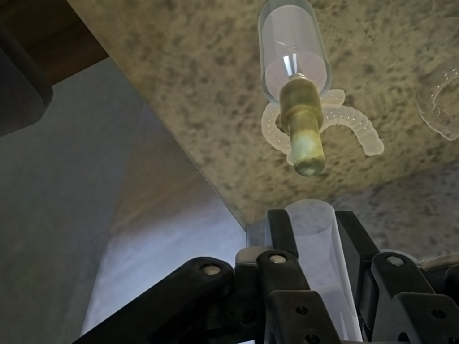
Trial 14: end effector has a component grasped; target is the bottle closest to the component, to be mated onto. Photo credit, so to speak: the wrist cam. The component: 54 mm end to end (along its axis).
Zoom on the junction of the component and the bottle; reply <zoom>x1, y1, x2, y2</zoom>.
<zoom>180, 114, 410, 344</zoom>
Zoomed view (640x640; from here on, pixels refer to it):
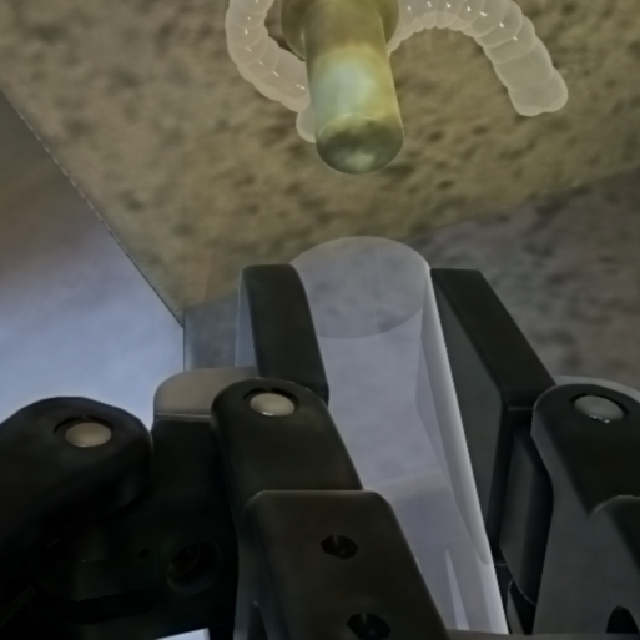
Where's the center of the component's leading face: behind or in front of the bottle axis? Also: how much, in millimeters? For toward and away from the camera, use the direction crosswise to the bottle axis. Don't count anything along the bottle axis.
12.3 mm behind
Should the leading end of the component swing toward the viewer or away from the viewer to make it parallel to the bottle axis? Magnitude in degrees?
1° toward
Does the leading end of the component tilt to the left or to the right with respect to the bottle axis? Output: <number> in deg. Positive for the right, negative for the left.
-1
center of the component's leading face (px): (353, 289)
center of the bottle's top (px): (360, 147)
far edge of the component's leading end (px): (361, 338)
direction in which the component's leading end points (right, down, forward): [0.01, -0.67, 0.74]
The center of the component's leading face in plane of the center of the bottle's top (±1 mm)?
no
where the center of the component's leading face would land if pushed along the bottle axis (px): (343, 212)
